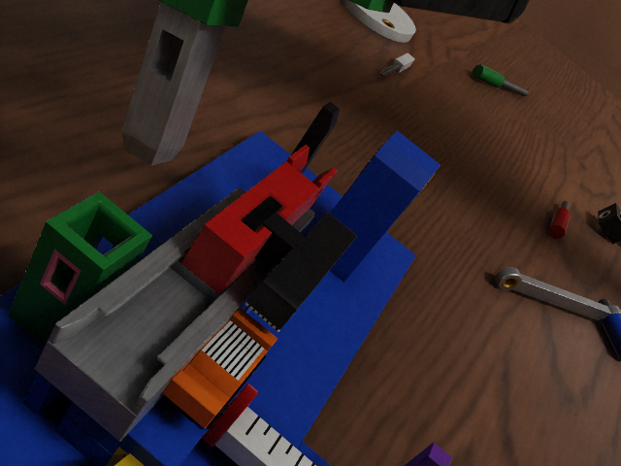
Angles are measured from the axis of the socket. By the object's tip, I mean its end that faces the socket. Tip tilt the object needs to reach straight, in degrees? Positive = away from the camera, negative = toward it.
+14°
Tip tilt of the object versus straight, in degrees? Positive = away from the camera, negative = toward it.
-14°
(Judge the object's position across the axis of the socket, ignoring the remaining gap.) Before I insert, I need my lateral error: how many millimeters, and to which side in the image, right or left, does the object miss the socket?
3.0 mm, right
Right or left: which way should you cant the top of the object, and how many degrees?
Right, 7 degrees
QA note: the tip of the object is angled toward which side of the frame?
Right
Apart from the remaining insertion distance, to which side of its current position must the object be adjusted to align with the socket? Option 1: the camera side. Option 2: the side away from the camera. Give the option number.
1
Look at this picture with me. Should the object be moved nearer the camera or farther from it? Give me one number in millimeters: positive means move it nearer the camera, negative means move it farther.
+6.2 mm
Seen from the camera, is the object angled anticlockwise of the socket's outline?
No
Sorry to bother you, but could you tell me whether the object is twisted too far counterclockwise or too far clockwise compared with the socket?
Clockwise
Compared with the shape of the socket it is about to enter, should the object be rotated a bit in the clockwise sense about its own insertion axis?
No
